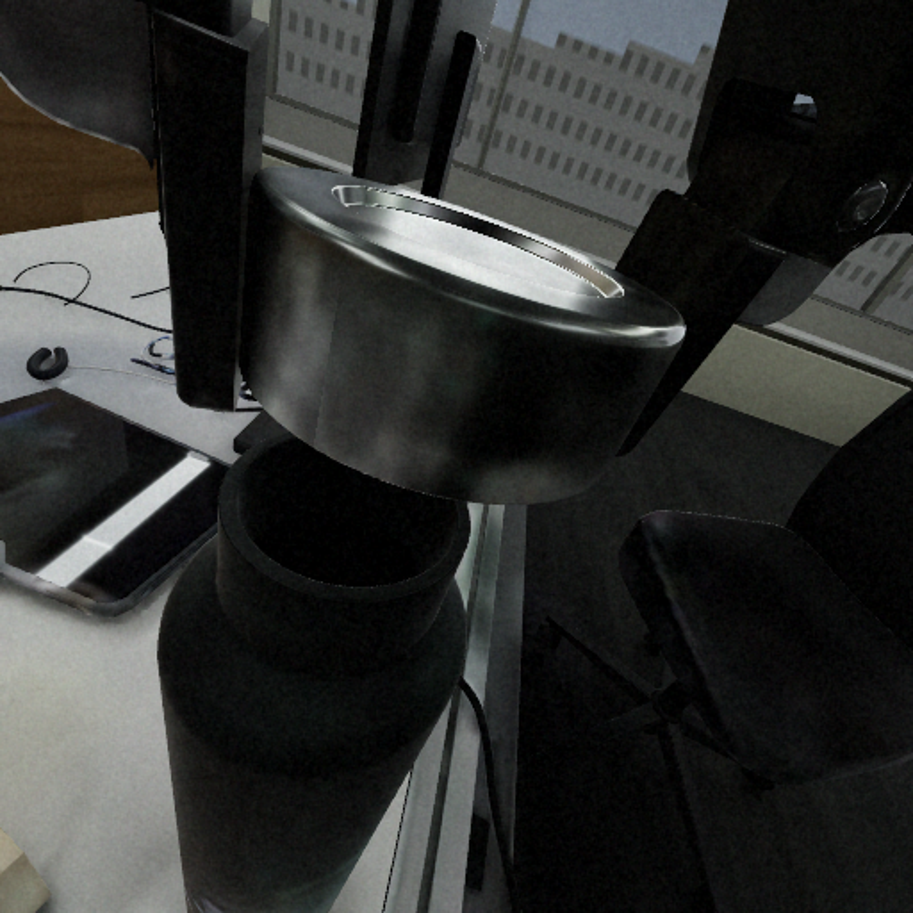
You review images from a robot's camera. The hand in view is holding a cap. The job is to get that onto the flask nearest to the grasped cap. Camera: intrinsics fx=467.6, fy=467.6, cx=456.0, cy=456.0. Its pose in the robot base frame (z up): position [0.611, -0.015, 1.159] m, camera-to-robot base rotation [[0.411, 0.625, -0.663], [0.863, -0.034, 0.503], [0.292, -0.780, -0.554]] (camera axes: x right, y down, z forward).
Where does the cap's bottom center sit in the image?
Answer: (437, 384)

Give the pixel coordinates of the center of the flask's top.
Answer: (355, 496)

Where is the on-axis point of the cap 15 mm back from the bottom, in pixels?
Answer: (467, 289)

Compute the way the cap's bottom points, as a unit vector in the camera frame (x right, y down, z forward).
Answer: [-0.30, 0.80, 0.53]

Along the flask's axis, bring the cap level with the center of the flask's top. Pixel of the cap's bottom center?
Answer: (394, 524)

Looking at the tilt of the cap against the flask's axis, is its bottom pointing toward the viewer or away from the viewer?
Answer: Toward

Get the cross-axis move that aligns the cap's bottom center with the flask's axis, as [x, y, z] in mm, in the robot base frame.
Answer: [-8.4, -5.4, 0.0]

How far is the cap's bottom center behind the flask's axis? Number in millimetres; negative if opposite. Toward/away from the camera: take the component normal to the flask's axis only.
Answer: -4.9

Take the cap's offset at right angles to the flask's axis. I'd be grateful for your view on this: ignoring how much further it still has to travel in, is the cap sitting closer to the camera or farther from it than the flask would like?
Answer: closer

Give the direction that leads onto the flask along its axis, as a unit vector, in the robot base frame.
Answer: [0.00, 0.00, -1.00]

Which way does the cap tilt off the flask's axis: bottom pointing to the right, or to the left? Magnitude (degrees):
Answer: Left, 0.2°

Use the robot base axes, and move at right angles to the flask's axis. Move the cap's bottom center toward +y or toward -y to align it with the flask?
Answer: -y
